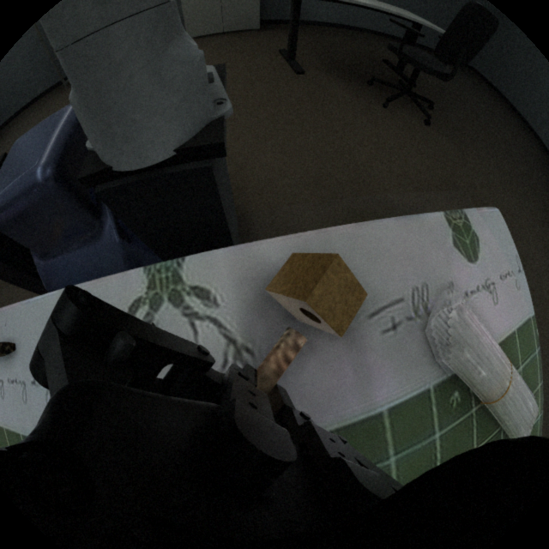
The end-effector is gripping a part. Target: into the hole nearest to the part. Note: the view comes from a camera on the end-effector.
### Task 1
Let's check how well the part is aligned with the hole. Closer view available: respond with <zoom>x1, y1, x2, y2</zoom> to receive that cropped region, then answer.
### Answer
<zoom>210, 260, 340, 390</zoom>
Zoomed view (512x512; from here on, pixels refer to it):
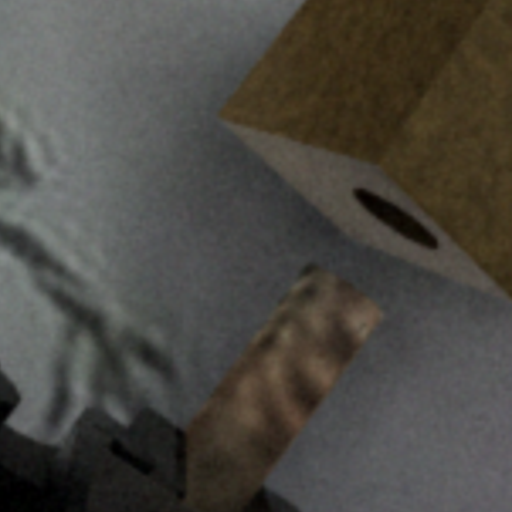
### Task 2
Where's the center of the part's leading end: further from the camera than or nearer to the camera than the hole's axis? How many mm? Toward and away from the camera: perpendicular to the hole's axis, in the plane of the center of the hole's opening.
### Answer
Hard to tell from this view: probably between 3 mm nearer and 8 mm further. I'd look again from closer, or from another side.
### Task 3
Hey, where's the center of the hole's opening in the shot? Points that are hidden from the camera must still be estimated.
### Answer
[395, 219]
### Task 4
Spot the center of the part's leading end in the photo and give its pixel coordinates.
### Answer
[346, 287]
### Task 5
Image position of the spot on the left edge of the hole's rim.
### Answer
[352, 189]
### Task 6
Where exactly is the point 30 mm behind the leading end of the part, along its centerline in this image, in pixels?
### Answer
[224, 453]
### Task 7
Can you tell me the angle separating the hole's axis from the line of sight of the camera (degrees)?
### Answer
78°
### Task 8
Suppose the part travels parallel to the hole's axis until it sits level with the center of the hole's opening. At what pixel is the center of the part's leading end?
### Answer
[392, 221]
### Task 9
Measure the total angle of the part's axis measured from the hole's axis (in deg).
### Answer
0°
